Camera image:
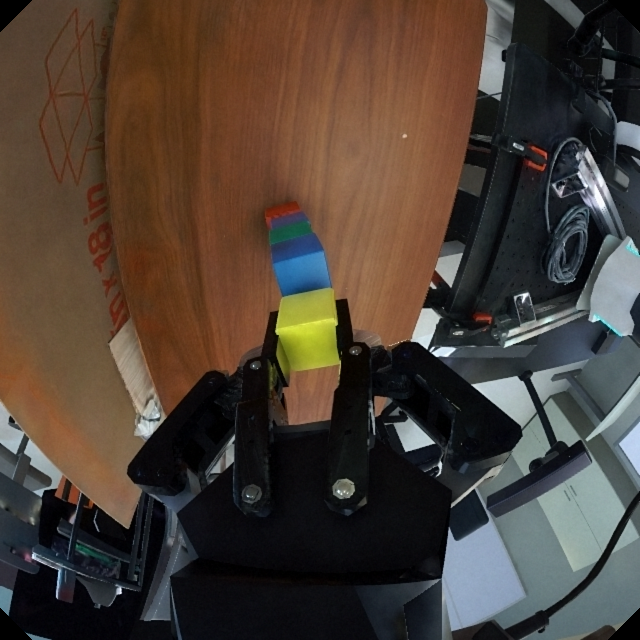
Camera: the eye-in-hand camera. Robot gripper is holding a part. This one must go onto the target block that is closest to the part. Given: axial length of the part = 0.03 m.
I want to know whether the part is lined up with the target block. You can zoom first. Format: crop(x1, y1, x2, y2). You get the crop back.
crop(220, 220, 400, 400)
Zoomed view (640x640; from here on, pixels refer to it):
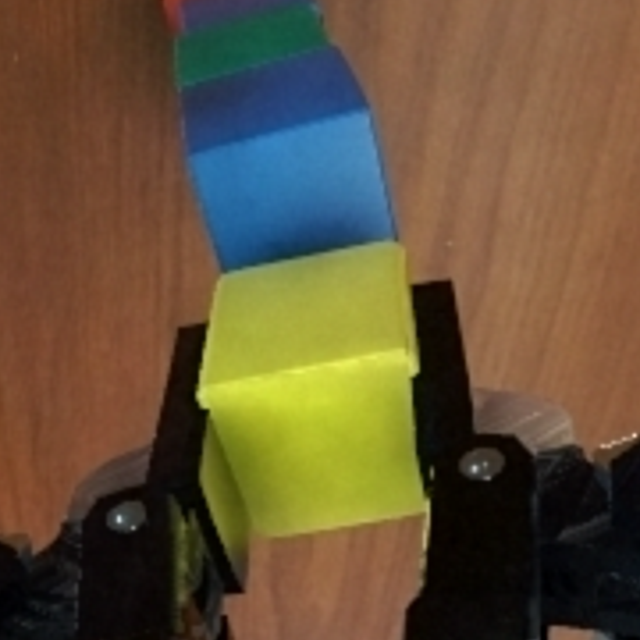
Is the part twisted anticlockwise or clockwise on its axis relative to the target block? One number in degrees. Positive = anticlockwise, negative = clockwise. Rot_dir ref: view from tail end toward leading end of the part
+1
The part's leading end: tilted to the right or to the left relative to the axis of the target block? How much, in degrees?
10° right
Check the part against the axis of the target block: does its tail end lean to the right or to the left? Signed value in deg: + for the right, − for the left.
-10
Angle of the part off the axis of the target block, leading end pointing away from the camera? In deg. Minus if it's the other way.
+3
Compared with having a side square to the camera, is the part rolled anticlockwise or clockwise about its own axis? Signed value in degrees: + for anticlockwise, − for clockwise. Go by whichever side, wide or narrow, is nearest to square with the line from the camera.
+15
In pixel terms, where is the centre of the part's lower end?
(330, 329)
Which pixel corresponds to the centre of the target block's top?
(320, 293)
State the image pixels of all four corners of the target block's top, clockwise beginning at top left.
(182, 158), (371, 106), (434, 405), (279, 449)
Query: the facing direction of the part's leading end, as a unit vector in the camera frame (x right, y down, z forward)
[-0.01, -0.58, 0.81]
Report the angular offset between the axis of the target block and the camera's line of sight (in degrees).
34
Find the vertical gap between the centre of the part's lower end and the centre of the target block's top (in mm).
9.6
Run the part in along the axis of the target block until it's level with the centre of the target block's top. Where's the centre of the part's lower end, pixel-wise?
(320, 296)
